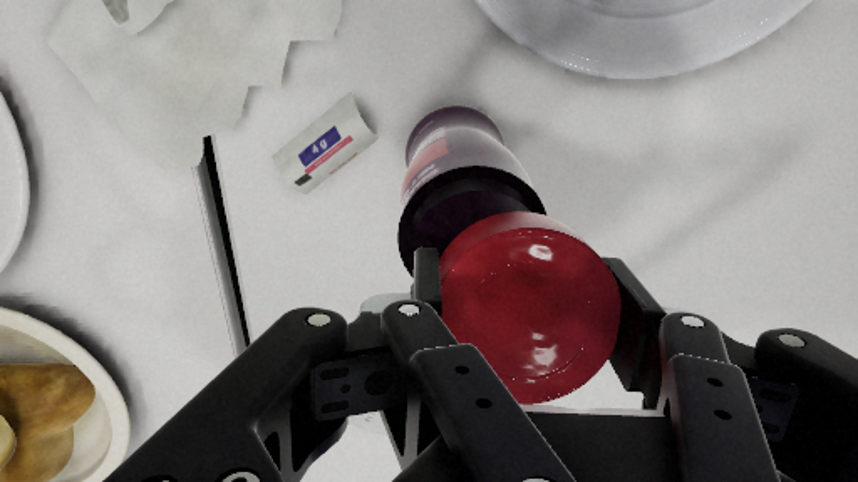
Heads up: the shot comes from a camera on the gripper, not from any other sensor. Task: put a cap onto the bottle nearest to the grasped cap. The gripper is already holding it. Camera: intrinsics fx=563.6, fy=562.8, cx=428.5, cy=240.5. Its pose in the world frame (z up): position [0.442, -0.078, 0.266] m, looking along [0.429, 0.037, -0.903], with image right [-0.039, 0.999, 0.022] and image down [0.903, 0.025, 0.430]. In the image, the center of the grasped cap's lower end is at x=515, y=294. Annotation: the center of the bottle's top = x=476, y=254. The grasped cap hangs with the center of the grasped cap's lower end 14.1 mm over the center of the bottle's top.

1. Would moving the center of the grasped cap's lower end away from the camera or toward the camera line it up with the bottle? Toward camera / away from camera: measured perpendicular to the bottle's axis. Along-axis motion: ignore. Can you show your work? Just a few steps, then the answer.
Leading end at x=515, y=294, bottle at x=476, y=254
Gap along the axis ≈ 14.1 mm
Pushed straight on, it lands at x=508, y=271
Its miss has a component of 24.5 px away from the camera
Scale that way ≈ 2.82 px/mm
Offset = 24.5 / 2.82 = 8.7 mm
Answer: Toward
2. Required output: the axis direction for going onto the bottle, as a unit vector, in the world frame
[0.00, 0.00, -1.00]
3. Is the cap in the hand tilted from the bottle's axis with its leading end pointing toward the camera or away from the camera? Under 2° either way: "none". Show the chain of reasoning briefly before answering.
If it were straight, the cap would be seen about 32° from end-on
It's seen about 22° from end-on
Its rear end leans 32 - 22 = 10° toward the camera, so its leading end points away from the camera
Answer: Away
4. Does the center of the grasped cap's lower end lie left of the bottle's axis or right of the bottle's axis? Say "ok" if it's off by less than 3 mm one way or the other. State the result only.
Right
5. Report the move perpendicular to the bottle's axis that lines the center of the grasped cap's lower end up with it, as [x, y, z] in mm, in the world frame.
[-5.7, -10.4, 0.0]
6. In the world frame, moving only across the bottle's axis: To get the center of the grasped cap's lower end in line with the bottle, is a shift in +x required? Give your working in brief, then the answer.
Move right ≈ -8.1 mm, along [-0.31, 0.95, 0.00]
Move away from the camera ≈ -8.7 mm, along [0.95, 0.31, 0.00]
x: -8.1 × -0.31 + -8.7 × 0.95 = -5.8 mm
Answer: No
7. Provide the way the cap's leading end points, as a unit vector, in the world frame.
[0.19, 0.03, -0.98]
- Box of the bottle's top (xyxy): [408, 190, 545, 312]
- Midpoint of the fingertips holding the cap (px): x=512, y=278
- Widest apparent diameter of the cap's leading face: 171 px
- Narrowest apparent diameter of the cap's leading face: 158 px
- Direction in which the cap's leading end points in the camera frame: [0.00, -0.25, 0.97]
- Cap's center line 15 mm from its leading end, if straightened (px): x=524, y=323
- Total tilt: 11°
